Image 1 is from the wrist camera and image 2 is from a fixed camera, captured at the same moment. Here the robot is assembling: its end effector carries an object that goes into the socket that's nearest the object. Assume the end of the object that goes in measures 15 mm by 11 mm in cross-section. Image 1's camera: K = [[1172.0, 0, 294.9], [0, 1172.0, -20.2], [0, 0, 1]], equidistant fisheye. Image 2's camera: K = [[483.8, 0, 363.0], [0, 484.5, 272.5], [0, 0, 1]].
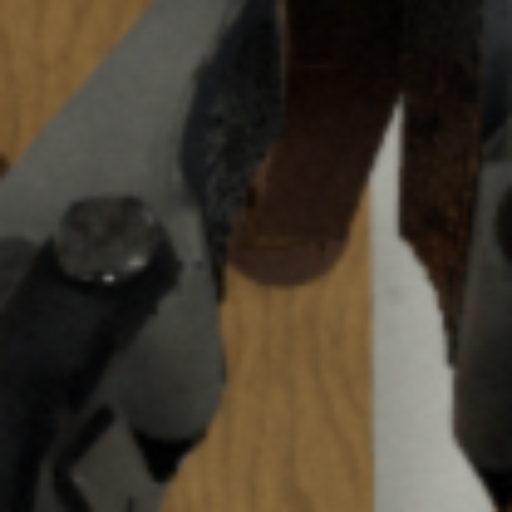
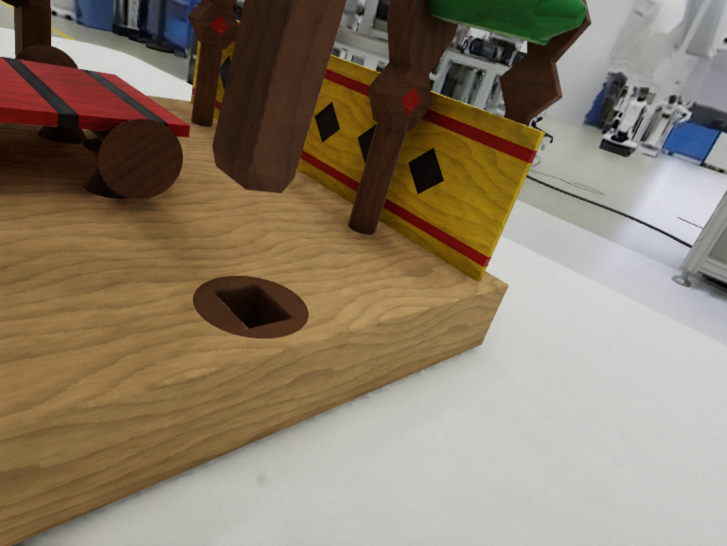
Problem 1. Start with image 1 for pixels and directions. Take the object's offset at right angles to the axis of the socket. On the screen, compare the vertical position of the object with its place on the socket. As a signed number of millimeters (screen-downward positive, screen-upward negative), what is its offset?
+8 mm
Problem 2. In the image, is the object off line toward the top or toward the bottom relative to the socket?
Toward the bottom
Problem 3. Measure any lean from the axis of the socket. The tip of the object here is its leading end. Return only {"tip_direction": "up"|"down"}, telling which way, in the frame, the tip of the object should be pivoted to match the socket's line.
{"tip_direction": "up"}
